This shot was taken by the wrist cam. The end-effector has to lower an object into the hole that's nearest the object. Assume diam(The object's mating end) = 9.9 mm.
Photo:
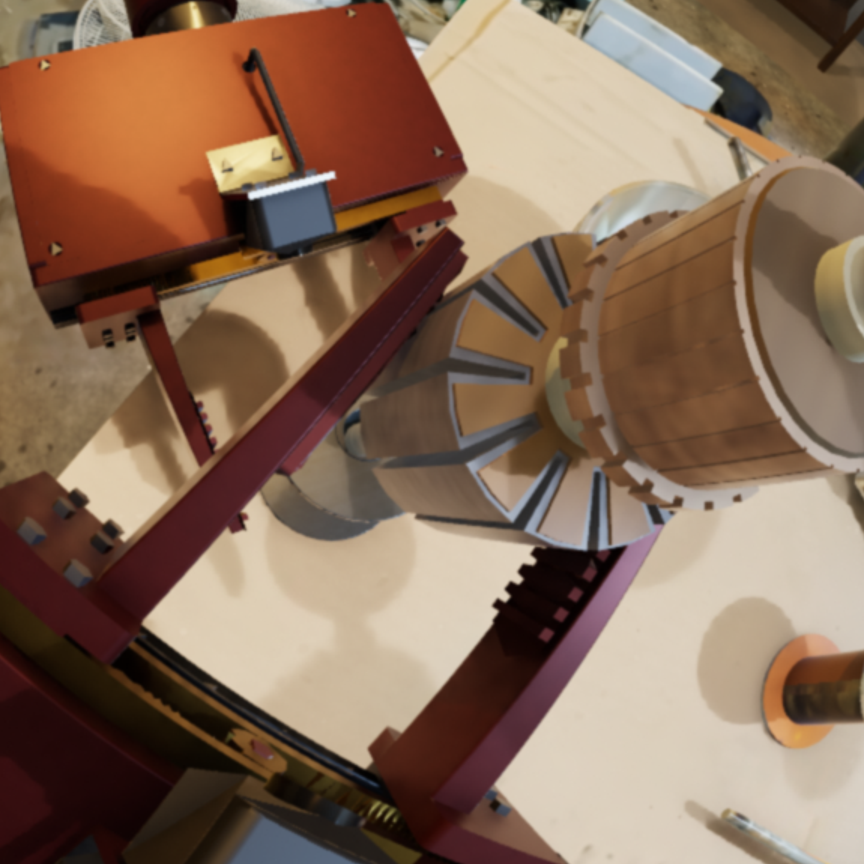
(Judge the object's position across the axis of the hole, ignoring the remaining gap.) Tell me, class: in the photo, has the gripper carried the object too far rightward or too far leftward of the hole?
It has carried it too far leftward.
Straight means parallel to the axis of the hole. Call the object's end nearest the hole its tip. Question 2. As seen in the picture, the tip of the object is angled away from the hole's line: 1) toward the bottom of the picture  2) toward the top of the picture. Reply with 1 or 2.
2
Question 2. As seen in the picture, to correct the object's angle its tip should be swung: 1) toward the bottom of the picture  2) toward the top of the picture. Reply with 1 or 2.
1
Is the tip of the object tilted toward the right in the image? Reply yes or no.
no
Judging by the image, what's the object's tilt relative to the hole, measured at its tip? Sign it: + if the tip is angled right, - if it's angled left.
-4°
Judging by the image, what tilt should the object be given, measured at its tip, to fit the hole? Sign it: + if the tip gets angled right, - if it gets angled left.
4°
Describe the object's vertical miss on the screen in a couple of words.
Too far down
